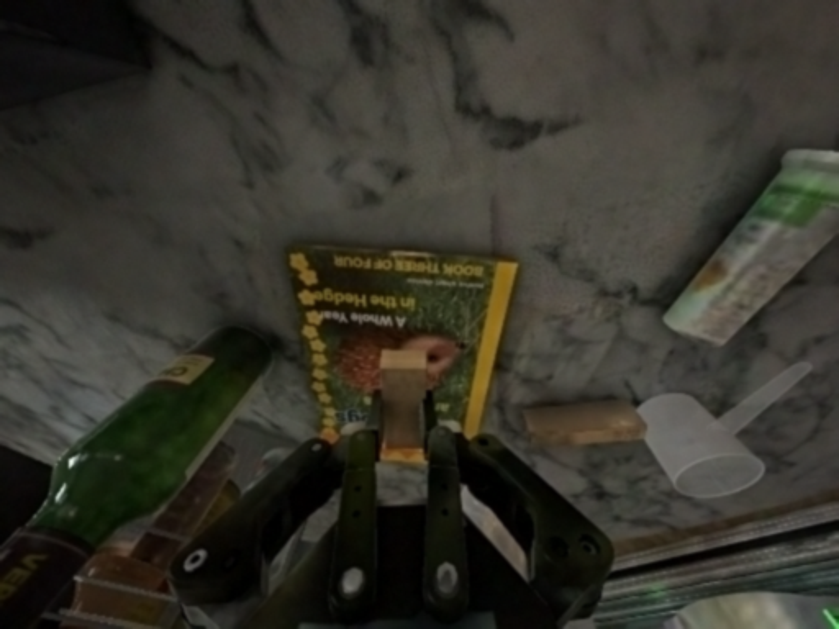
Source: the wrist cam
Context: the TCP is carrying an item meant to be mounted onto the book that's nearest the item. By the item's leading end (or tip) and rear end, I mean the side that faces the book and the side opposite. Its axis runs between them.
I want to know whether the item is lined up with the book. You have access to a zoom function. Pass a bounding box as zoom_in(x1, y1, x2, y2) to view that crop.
zoom_in(180, 70, 640, 530)
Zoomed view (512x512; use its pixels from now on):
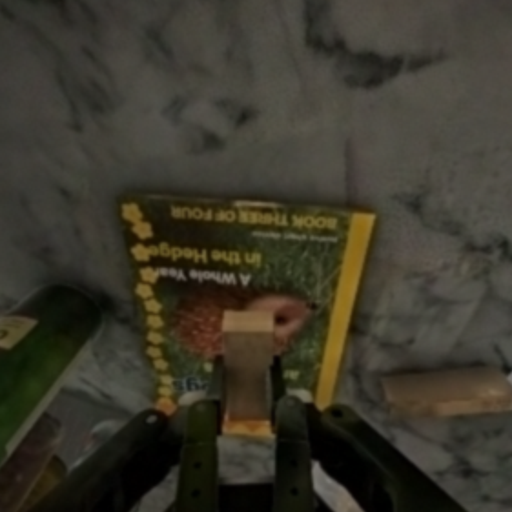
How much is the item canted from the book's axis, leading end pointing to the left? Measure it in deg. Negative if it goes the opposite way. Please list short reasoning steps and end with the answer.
Leading end at [249, 359]
10 mm back along its center line: [249, 373]
If it were straight, that would be at [247, 373]
The difference has a component of 1.9 px to the right
At about 1.81 px/mm, that's 1.9 / 1.81 = 1.0 mm
Its rear end leans asin(1.0 / 10) = 6° that way, so its leading end points to the left
Answer: 6
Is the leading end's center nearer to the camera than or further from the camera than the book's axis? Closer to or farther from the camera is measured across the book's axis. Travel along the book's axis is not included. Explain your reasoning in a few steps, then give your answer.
Leading end at [249, 359], book at [242, 347]
Gap along the axis ≈ 20.3 mm
Pushed straight on, it lands at [252, 335]
Its miss has a component of 13.5 px nearer to the camera
Scale that way ≈ 1.14 px/mm
Offset = 13.5 / 1.14 = 11.8 mm
Answer: Nearer
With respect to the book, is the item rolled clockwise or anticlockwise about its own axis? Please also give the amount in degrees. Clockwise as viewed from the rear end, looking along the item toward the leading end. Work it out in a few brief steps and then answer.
Across its leading end, its midline runs from [227, 359] to [271, 359]
Matched to the book, that would run from [227, 359] to [270, 359]
So it's rolled about 2° anticlockwise
Answer: Anticlockwise, 2°
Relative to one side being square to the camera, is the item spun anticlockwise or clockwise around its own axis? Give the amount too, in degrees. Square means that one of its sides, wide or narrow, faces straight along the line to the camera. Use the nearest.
Anticlockwise, 1°
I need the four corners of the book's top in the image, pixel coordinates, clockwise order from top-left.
[115, 195], [378, 214], [321, 441], [161, 426]
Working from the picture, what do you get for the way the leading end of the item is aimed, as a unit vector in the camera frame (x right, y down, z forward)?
[-0.04, -0.54, 0.84]
